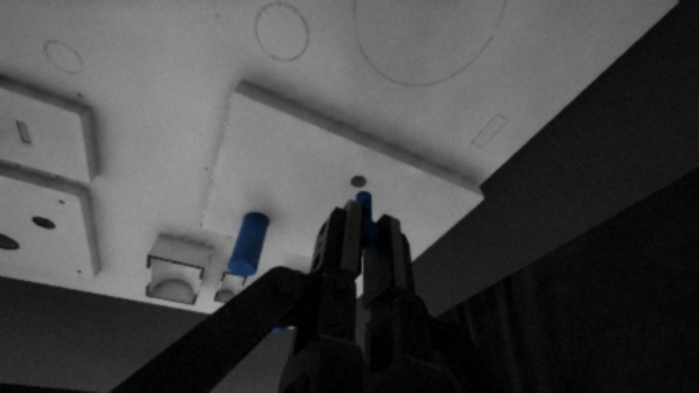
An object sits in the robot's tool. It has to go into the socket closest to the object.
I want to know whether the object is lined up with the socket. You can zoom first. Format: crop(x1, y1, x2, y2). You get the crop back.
crop(280, 100, 420, 240)
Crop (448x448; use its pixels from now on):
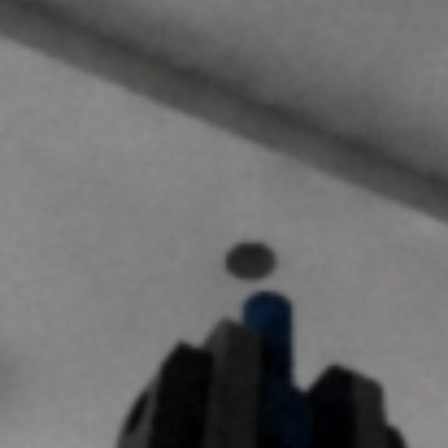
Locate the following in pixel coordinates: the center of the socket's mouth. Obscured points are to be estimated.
(251, 262)
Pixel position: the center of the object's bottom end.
(267, 307)
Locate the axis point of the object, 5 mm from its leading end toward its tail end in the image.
(267, 329)
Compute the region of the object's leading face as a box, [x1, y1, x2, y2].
[242, 289, 292, 325]
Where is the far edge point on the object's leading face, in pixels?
(268, 325)
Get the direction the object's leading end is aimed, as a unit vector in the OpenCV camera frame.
[0.04, -0.70, 0.71]
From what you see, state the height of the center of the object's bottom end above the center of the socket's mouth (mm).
18.1
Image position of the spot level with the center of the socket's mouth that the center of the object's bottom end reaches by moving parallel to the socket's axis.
(263, 235)
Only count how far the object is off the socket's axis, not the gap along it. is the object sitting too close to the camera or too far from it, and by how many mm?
too close to the camera, 6.2 mm
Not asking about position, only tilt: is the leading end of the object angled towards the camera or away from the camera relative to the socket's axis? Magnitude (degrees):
Unclear from this view: probably between 30 degrees towards and 4 degrees away. I'd look again from closer, or from another side.
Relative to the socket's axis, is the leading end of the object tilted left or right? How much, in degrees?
Can't tell exactly from this view: probably between 8 degrees left and 23 degrees right. I'd look again from closer, or from another side.
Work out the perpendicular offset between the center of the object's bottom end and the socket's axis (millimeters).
6.6
